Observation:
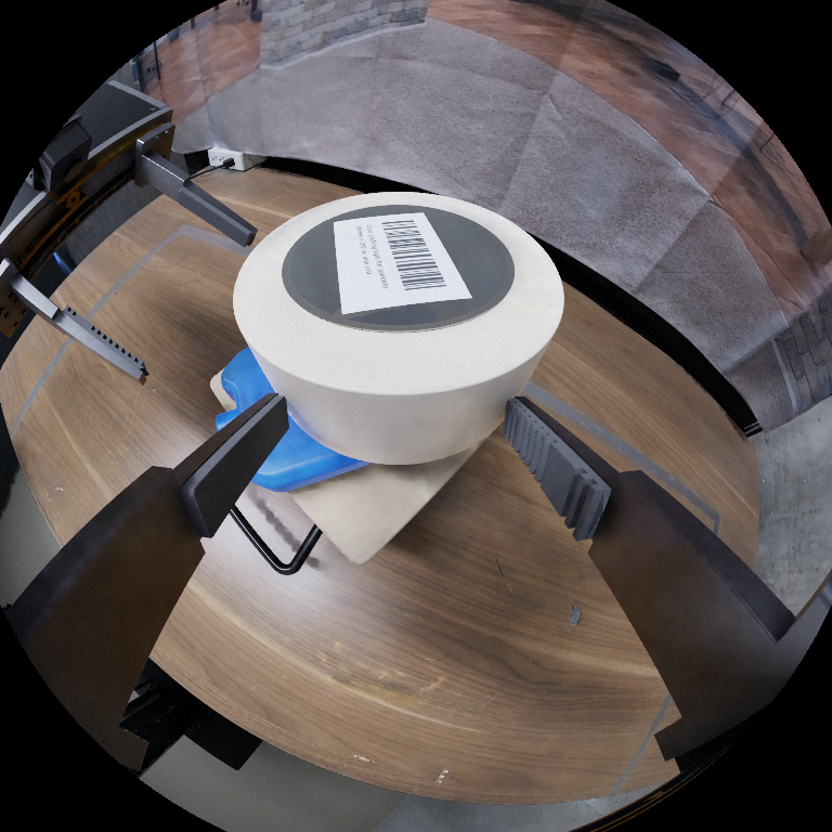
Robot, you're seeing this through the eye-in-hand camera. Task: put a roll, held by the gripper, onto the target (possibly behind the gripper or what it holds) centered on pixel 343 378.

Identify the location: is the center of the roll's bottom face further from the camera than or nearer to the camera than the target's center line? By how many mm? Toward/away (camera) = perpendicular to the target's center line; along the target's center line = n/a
7 mm further
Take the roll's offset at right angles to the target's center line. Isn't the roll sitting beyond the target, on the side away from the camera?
Yes
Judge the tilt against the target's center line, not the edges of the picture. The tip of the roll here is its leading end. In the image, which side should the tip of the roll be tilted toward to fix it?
Left
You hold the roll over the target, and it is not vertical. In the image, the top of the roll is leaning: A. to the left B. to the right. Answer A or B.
A
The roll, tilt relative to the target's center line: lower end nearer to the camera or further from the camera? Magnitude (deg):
6° nearer
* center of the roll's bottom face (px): (398, 340)
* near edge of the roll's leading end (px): (396, 465)
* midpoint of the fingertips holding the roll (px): (396, 413)
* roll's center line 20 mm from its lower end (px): (398, 308)
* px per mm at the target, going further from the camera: 1.7
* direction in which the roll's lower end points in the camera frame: [-0.04, 0.47, 0.88]
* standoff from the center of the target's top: 27 mm
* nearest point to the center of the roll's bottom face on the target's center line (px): (341, 349)
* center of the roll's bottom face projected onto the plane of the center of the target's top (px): (392, 370)
